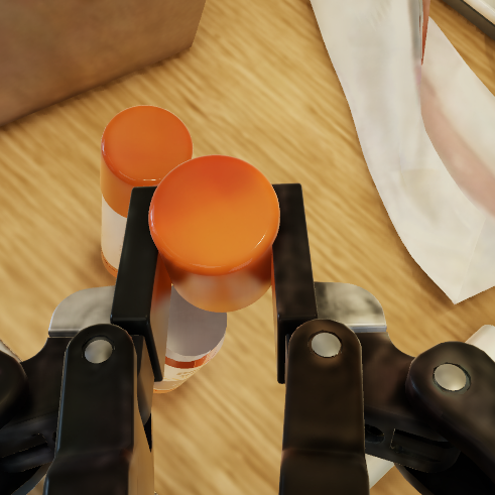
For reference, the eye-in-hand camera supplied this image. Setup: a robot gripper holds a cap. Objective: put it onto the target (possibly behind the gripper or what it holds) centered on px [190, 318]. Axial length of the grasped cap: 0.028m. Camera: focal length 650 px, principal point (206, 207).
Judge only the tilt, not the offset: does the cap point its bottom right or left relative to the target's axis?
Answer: right

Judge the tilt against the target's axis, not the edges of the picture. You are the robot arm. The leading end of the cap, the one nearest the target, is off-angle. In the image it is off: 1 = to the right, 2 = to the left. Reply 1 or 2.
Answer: 1

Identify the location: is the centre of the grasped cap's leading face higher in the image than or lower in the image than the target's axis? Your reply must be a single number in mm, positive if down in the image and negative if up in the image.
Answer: -7

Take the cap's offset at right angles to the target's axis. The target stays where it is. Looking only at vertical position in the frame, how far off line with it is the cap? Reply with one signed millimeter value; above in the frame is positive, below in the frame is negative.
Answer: +7 mm

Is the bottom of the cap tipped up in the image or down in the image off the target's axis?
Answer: down

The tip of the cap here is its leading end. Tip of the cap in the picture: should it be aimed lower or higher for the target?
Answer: higher
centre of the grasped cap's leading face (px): (222, 257)
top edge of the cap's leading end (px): (222, 206)
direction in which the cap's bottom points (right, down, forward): [0.08, 0.41, 0.91]
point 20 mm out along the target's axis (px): (201, 302)

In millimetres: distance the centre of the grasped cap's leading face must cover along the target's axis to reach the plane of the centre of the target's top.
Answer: Can't tell exactly from nearly end-on: probably 20 to 40 mm. A side view would help.
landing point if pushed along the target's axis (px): (199, 294)
